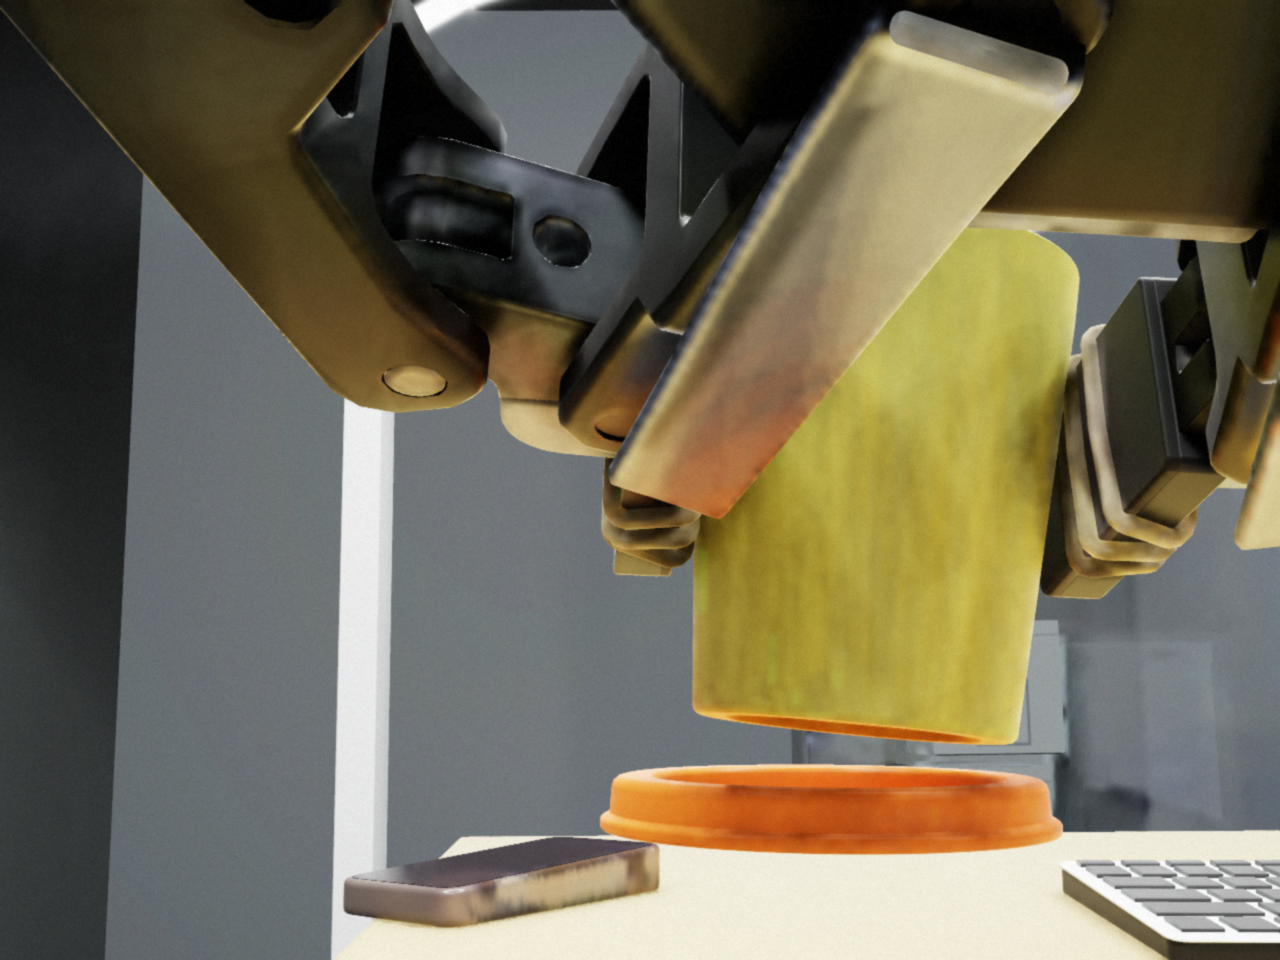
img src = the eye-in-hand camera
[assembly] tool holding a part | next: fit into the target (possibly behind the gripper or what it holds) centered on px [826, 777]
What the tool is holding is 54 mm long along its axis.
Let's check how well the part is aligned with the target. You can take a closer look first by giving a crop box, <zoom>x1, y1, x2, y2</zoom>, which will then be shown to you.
<zoom>490, 80, 1270, 860</zoom>
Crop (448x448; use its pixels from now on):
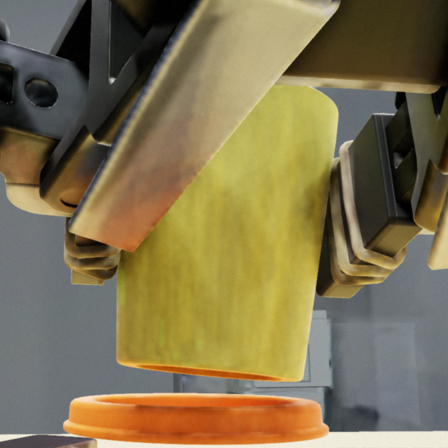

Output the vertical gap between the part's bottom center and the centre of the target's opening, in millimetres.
5.5 mm

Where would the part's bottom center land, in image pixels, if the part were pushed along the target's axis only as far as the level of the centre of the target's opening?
[208, 401]

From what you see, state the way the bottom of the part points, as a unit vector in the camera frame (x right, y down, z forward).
[-0.10, 0.97, -0.20]

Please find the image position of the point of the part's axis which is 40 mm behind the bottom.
[221, 177]

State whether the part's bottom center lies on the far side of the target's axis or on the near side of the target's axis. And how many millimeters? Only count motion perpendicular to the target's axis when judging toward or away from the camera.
Hard to tell from this view: probably between 10.0 mm to the near side and 4.0 mm to the far side. A closer look or another angle would help.

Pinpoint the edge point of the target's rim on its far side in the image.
[194, 394]

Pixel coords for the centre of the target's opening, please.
[193, 400]

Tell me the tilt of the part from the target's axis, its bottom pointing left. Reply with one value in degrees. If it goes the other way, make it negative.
5.7

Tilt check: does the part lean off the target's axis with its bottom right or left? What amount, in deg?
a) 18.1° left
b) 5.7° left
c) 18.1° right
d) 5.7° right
b

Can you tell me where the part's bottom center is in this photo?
[207, 373]

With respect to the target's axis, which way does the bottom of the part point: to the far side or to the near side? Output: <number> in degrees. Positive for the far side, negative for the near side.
-4.0

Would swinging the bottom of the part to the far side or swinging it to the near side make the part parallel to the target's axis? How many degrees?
far side, 4.0°
